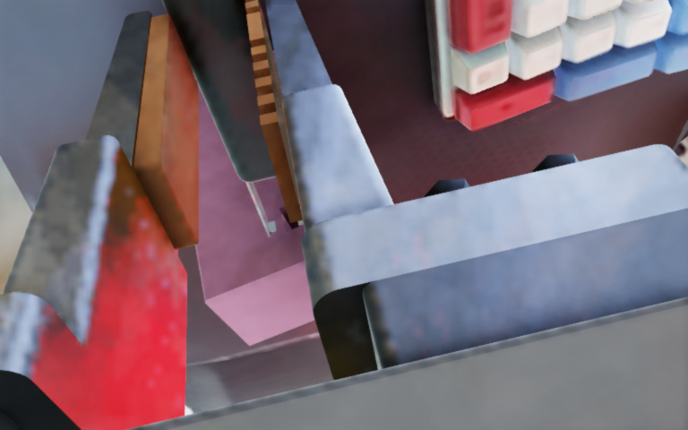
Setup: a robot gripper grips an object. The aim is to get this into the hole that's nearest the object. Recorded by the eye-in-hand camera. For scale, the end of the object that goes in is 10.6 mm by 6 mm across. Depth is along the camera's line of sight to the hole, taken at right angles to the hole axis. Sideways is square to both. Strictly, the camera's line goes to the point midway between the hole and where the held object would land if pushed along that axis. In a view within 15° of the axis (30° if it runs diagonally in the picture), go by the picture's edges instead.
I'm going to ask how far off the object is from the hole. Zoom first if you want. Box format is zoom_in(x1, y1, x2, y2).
zoom_in(200, 140, 360, 300)
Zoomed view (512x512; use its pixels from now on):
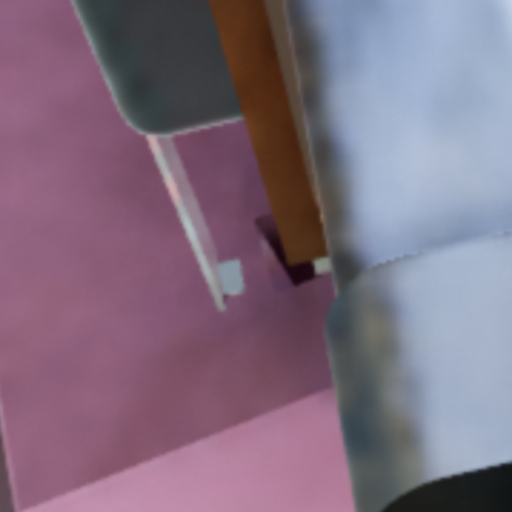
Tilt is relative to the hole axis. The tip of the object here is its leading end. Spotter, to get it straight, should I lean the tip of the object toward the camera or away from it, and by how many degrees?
Toward the camera, 7°
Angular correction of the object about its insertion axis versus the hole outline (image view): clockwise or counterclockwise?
counterclockwise
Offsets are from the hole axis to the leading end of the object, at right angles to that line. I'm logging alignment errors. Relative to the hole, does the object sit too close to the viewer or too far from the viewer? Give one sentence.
It sits too close to the viewer.
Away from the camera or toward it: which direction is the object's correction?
Away from the camera.
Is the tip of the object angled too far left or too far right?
Too far left
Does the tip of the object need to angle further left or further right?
Further right
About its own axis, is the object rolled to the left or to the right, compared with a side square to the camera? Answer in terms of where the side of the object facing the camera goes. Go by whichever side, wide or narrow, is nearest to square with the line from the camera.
Left
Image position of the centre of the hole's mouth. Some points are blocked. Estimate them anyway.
[334, 227]
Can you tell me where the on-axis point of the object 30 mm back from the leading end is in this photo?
[203, 55]
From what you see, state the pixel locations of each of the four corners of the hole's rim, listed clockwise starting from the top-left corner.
[253, 219], [392, 163], [418, 236], [275, 294]
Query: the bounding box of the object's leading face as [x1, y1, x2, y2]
[209, 223, 347, 314]
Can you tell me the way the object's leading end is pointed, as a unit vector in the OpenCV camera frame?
[0.09, 0.50, 0.86]
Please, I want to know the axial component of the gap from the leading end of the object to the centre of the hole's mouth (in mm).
2.2 mm
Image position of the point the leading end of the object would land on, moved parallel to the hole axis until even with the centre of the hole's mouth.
[286, 282]
